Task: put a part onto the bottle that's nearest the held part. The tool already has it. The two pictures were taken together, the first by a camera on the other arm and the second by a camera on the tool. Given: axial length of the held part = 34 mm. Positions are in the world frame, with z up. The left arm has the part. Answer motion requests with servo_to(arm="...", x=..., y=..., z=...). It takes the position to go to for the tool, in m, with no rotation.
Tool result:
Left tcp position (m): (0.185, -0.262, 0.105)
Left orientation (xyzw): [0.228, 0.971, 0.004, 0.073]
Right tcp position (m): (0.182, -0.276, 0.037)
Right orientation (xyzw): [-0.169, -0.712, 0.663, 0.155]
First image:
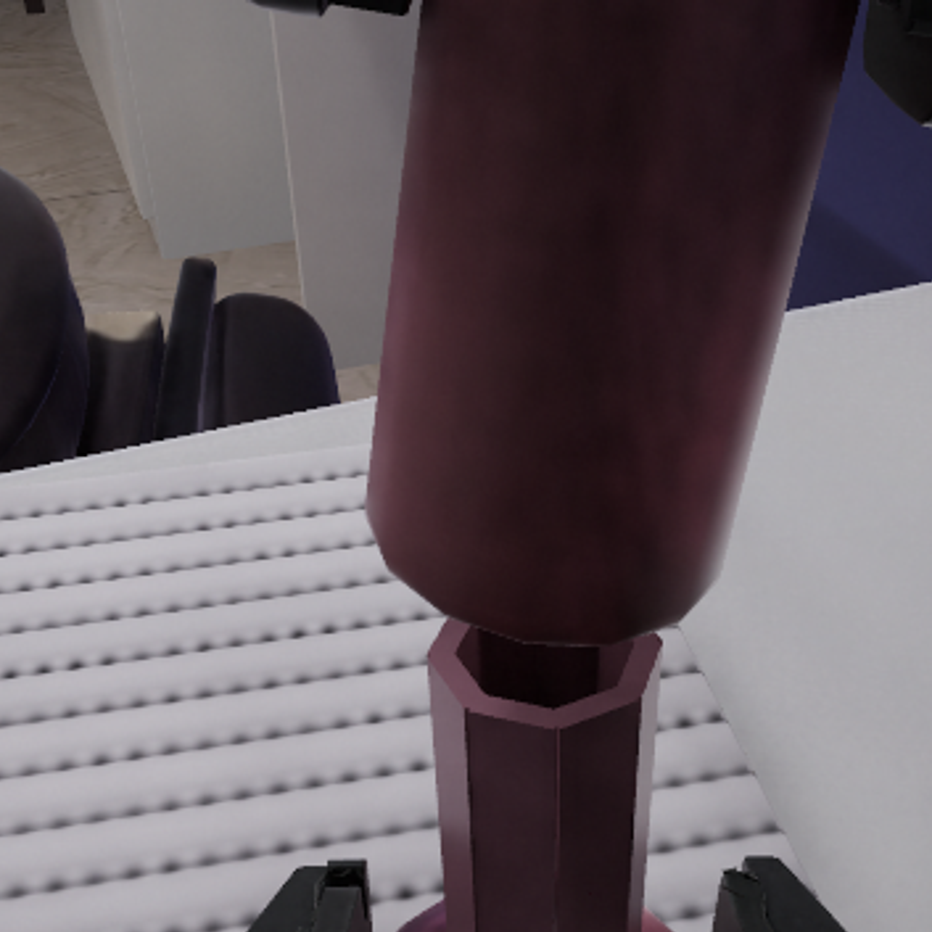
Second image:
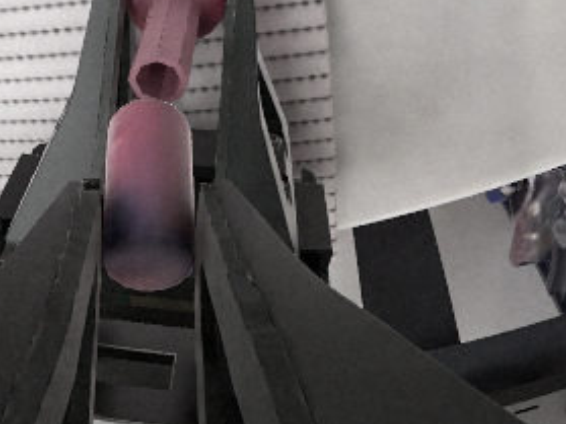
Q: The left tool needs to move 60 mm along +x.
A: servo_to(arm="left", x=0.245, y=-0.262, z=0.105)
